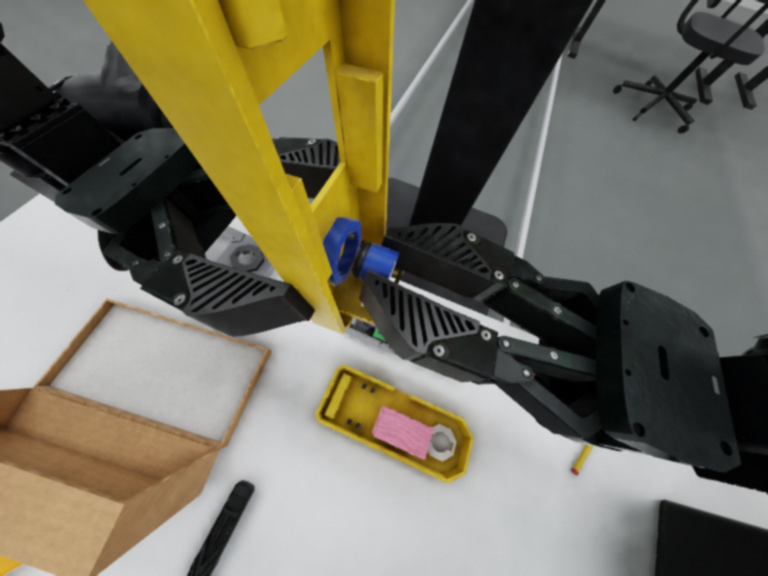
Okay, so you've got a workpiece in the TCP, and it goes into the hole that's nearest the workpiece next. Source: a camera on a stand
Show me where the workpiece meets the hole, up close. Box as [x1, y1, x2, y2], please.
[310, 190, 410, 290]
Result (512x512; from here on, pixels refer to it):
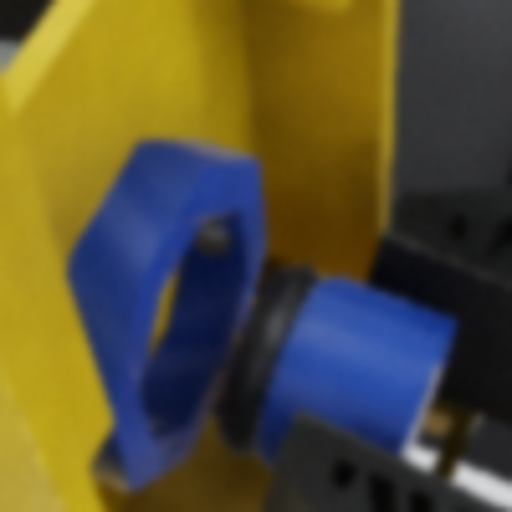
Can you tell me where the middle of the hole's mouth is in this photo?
[196, 327]
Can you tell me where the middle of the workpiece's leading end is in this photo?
[251, 352]
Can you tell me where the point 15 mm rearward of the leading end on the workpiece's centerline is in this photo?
[381, 402]
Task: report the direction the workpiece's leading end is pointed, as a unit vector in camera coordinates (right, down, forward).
[-0.93, -0.36, 0.05]
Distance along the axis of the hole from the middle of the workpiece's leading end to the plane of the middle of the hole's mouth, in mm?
7 mm
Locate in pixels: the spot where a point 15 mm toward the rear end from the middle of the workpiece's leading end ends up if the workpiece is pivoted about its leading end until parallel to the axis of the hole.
[381, 396]
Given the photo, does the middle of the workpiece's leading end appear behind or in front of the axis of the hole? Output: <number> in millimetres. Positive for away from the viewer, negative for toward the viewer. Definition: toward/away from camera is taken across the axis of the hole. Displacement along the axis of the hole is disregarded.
0
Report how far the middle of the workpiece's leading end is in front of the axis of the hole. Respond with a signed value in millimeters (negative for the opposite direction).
0
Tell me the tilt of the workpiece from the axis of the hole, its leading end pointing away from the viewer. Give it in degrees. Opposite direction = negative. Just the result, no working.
-5
